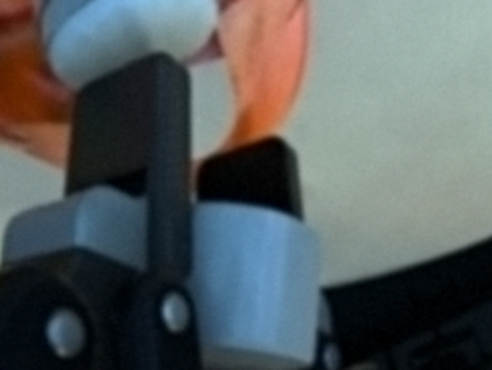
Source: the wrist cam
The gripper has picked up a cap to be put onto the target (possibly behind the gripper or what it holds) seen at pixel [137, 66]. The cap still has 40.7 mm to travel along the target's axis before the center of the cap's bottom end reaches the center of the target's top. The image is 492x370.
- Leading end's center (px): [194, 239]
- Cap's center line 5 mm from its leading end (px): [190, 266]
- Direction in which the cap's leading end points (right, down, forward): [0.13, -0.80, 0.58]
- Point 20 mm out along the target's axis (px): [153, 147]
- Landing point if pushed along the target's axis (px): [153, 59]
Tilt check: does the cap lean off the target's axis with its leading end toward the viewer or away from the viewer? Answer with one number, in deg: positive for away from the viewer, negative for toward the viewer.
-5.5
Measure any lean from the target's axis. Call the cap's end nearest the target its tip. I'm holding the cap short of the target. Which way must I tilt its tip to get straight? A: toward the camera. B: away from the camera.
B
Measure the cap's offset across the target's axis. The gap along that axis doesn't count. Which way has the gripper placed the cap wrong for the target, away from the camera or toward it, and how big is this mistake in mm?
Toward the camera, 1 mm.
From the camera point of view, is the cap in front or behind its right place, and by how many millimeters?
In front, 1 mm
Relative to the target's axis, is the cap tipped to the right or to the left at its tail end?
Left
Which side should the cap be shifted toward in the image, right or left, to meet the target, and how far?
Left, 4 mm
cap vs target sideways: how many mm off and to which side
4 mm, right
